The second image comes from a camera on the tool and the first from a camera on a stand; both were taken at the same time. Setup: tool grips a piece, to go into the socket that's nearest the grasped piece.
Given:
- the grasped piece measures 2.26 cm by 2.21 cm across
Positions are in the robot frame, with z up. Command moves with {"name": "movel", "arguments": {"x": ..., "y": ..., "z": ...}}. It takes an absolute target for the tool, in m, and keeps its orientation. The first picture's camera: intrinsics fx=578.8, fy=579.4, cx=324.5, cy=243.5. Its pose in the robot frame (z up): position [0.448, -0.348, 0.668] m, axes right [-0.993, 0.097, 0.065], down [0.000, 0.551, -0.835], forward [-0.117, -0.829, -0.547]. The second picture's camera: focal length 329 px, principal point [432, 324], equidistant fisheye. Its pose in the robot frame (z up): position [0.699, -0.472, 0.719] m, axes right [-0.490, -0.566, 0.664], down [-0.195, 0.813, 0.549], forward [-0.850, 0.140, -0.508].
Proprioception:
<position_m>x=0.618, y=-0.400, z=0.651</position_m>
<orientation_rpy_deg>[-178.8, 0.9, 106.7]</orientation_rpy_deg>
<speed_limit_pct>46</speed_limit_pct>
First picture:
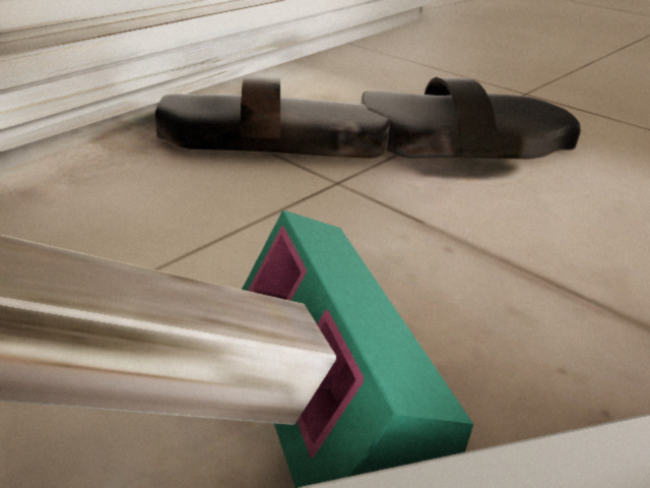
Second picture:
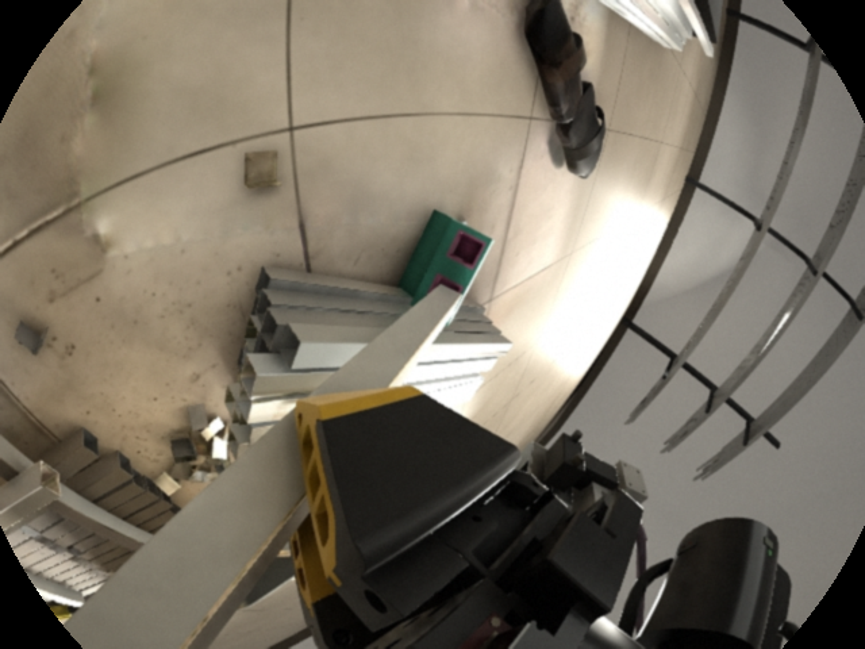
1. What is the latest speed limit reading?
46%
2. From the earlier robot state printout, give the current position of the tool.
x=0.618, y=-0.400, z=0.651
